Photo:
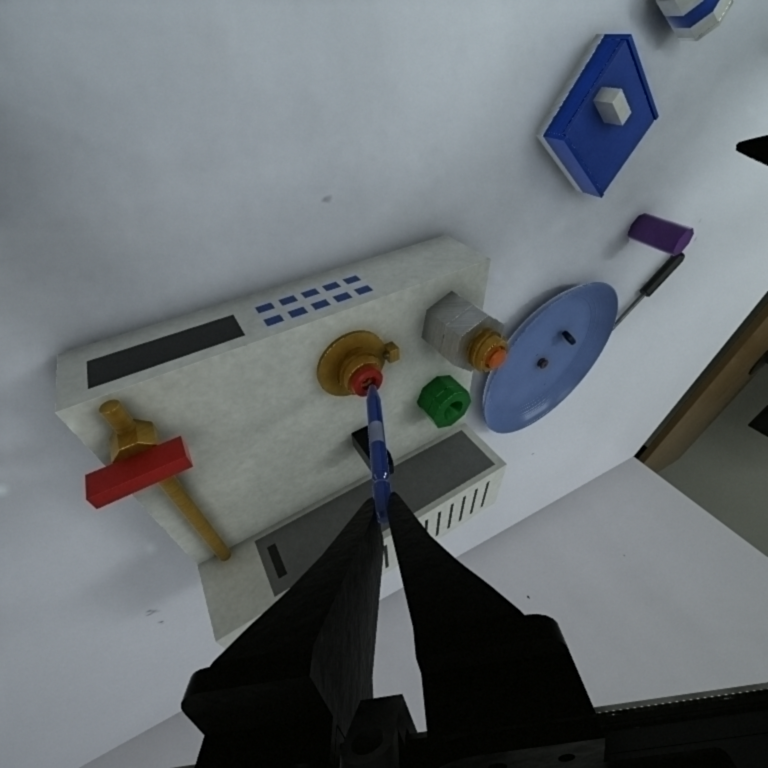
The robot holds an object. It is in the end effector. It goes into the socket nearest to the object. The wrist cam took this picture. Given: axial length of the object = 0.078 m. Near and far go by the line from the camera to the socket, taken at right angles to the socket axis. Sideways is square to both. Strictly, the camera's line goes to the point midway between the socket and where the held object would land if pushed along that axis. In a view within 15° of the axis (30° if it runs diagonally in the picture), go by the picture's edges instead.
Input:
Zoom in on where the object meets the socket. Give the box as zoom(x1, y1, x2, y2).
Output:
zoom(330, 340, 430, 440)
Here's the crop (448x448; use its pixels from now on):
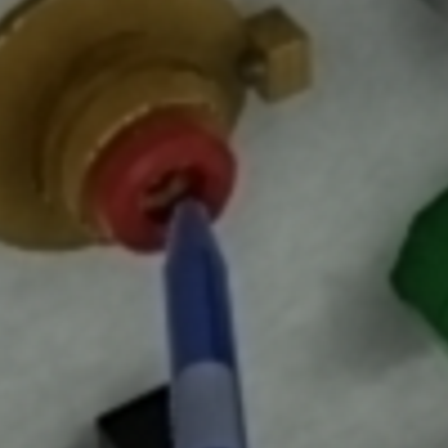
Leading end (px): [189, 208]
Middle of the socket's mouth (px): [179, 201]
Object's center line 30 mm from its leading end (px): [206, 396]
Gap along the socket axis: 2.0 mm
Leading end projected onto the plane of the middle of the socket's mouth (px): [181, 198]
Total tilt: 26°
